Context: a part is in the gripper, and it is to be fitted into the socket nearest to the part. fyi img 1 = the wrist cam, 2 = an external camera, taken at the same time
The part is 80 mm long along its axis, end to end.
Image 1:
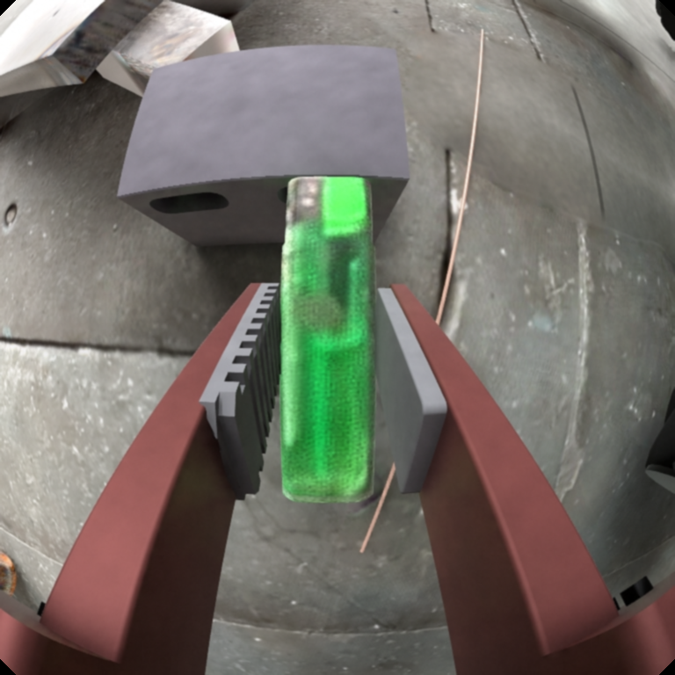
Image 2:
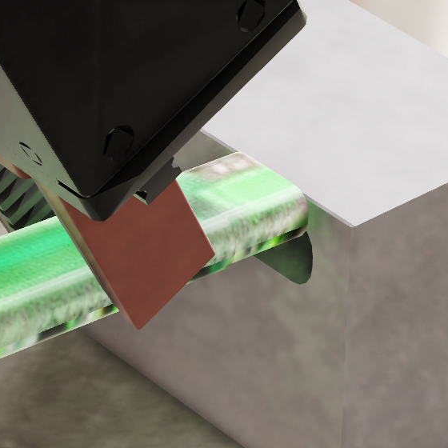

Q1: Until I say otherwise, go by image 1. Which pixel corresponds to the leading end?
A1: x=329, y=186
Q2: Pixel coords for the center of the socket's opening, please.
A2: x=322, y=195
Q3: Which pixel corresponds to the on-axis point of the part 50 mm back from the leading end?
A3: x=327, y=379
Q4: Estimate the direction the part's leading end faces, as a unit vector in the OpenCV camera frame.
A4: [0.00, -1.00, 0.04]
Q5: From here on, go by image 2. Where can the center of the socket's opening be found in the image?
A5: x=265, y=231
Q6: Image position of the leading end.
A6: x=268, y=193
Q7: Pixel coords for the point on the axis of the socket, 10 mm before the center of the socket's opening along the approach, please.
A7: x=223, y=250
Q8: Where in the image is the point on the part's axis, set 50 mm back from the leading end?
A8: x=49, y=277
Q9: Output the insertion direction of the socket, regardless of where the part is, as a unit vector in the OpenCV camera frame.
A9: [0.73, -0.35, 0.58]
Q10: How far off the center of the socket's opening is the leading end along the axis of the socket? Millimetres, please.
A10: 1.5 mm
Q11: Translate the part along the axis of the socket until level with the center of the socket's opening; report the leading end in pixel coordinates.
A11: x=274, y=191
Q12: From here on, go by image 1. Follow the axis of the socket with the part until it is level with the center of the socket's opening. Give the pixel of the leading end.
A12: x=329, y=181
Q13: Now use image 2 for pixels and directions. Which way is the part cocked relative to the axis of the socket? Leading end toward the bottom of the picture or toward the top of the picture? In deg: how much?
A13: down, 3°
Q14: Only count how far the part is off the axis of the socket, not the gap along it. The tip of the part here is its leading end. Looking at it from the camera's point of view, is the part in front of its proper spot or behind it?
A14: front
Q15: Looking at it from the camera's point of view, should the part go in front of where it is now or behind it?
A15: behind
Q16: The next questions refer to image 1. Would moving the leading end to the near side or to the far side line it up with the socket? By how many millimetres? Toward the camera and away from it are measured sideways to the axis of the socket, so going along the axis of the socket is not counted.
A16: far side, 9.9 mm
